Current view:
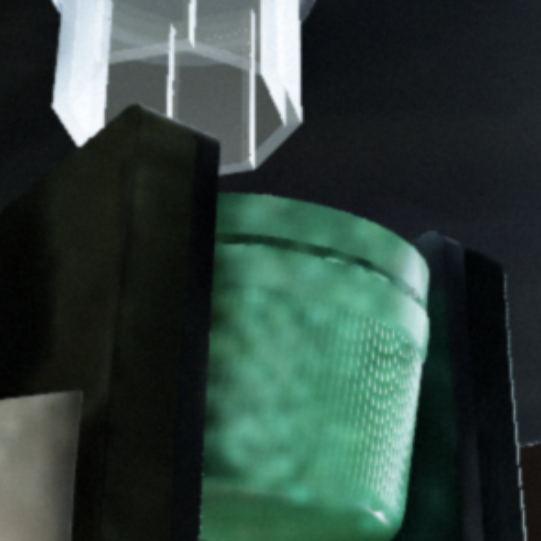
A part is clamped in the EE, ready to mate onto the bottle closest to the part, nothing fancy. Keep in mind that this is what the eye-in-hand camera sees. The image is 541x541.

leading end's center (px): (276, 254)
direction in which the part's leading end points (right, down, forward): [0.13, -0.86, 0.48]
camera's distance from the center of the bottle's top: 13.5 cm
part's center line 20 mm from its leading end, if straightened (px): (278, 491)
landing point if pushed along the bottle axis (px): (275, 137)
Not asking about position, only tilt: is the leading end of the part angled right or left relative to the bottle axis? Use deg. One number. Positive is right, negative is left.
9
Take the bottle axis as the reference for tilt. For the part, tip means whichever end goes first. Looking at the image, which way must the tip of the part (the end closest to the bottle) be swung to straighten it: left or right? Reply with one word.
left
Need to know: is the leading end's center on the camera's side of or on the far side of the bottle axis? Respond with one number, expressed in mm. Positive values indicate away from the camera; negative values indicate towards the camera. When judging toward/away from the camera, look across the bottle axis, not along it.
3.0
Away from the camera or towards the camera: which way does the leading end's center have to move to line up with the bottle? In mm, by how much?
towards, 3.0 mm
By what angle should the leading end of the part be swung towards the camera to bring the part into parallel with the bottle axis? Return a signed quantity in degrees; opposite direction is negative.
-10
